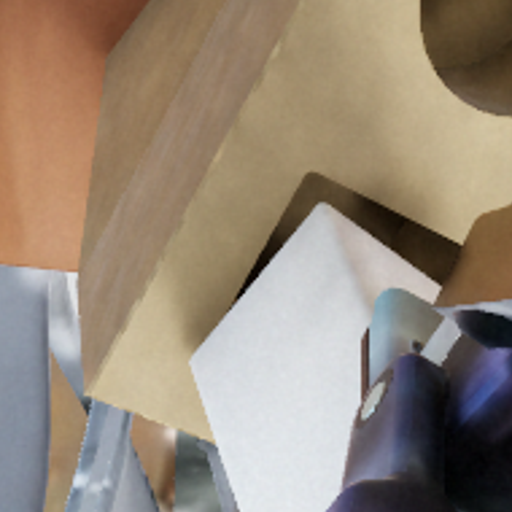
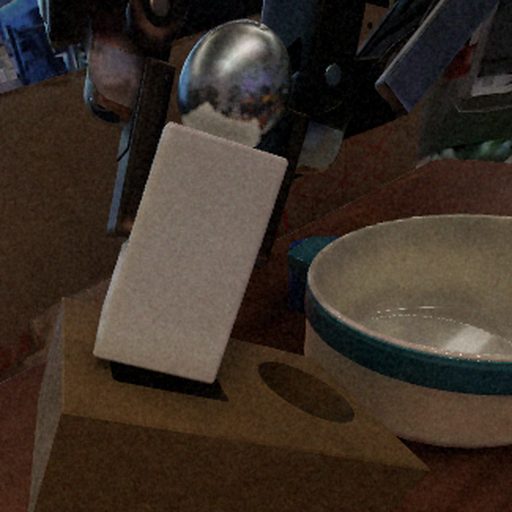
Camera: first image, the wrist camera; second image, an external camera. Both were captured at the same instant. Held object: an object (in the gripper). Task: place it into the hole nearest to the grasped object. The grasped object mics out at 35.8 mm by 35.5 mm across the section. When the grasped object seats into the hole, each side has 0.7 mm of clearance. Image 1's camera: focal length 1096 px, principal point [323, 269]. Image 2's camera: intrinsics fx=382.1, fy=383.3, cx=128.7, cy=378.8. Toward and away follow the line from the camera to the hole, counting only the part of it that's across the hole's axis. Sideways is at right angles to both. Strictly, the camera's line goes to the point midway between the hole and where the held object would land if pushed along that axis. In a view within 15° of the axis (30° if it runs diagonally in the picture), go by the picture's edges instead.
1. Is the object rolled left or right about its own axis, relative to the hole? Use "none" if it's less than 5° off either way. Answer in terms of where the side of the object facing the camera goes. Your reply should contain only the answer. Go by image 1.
Right

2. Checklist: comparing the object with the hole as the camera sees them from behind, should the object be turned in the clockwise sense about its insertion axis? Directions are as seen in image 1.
No

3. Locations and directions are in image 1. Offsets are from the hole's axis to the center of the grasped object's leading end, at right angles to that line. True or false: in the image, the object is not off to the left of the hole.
False

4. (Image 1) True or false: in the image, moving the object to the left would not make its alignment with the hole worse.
False

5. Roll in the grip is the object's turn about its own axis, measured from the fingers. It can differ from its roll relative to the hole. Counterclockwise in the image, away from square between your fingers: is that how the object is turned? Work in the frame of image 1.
No

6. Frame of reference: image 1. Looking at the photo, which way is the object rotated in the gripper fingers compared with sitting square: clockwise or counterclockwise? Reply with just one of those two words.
clockwise

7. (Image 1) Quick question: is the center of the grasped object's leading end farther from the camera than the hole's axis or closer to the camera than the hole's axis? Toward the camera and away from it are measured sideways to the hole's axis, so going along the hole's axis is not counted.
Farther

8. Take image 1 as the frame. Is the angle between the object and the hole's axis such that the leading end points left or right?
Right

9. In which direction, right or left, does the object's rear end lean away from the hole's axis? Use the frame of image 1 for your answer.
Left

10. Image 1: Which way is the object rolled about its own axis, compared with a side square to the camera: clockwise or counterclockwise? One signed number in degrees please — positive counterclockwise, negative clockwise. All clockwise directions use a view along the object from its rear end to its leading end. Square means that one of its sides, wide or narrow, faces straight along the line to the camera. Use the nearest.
31

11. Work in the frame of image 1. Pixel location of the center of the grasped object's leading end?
[334, 336]

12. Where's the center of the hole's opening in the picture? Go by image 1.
[347, 308]

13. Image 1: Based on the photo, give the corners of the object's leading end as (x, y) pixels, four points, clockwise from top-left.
[320, 197], [479, 312], [346, 459], [184, 360]

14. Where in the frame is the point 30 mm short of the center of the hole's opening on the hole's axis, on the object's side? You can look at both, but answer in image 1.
[399, 394]

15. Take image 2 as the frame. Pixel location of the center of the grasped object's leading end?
[151, 345]

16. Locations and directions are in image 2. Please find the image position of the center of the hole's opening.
[161, 358]

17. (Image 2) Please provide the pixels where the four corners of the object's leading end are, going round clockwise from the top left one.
[100, 312], [195, 336], [214, 386], [92, 358]

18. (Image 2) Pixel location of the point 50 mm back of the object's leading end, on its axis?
[206, 173]

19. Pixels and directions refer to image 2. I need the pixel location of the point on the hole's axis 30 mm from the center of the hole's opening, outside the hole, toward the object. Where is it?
[197, 270]

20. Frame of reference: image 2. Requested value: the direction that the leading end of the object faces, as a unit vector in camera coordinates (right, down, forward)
[-0.26, 0.84, 0.48]

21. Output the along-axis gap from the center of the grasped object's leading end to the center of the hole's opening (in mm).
3.3 mm

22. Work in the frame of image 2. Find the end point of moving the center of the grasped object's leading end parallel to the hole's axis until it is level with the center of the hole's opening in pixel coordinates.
[147, 354]

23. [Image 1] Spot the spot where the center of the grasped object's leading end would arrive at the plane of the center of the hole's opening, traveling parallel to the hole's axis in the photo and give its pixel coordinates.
[329, 327]
